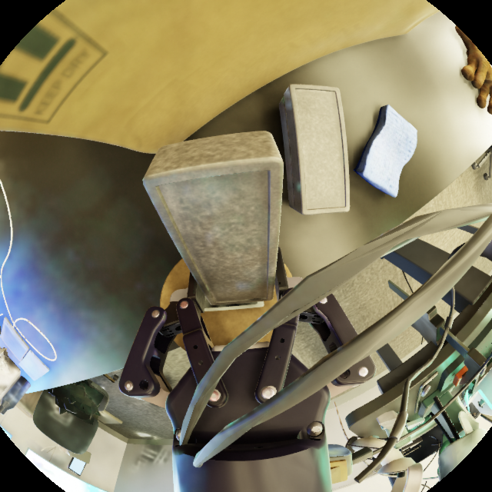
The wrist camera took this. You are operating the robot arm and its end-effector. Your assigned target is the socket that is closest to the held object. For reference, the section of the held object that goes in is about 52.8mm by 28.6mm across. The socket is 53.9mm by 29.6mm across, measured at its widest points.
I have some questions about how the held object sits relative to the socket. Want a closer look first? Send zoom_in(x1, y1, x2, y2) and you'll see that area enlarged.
zoom_in(120, 100, 400, 380)
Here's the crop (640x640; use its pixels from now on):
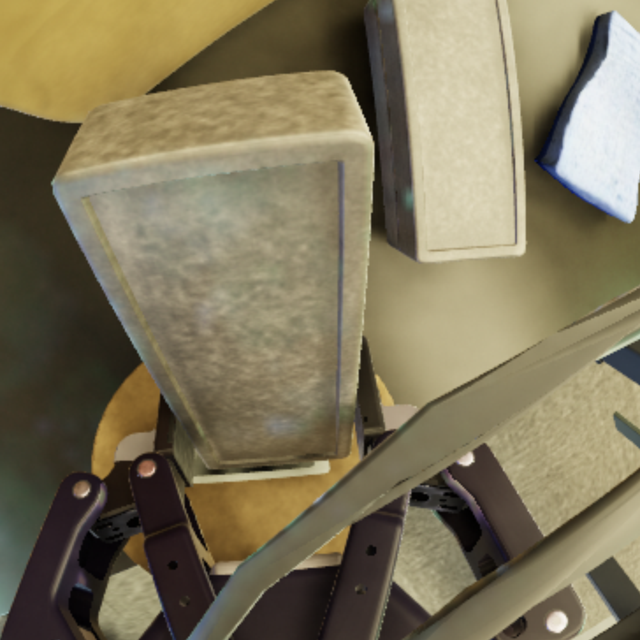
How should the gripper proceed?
Swing the held object's rear end 4° farther from the camera, pivoting on its leading end. Move the held object 14 mm left and 3 mm farther from the camera. Then slide it straight in.
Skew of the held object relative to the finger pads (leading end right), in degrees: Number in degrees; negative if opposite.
-1
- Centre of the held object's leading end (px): (276, 431)
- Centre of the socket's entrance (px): (241, 439)
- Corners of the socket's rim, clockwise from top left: (176, 412), (306, 400), (314, 466), (172, 477)
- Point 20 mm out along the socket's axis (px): (233, 412)
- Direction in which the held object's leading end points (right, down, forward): [0.08, 0.59, 0.81]
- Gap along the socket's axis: 5 mm
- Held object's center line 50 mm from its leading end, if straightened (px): (262, 348)
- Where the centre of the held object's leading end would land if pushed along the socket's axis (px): (277, 438)
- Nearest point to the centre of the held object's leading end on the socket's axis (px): (239, 432)
